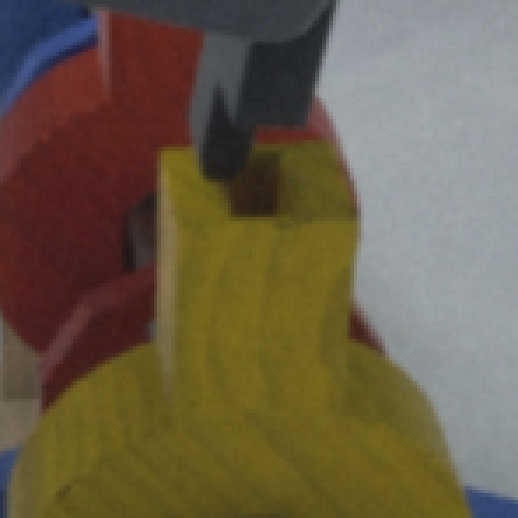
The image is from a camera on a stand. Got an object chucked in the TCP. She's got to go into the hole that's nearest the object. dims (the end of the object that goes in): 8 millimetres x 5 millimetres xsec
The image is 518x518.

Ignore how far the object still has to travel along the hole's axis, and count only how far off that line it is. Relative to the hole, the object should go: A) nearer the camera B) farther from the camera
A
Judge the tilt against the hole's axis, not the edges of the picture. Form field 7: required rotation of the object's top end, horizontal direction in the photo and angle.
Left, 8°
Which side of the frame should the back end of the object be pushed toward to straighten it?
Left
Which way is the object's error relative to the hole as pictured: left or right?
Left
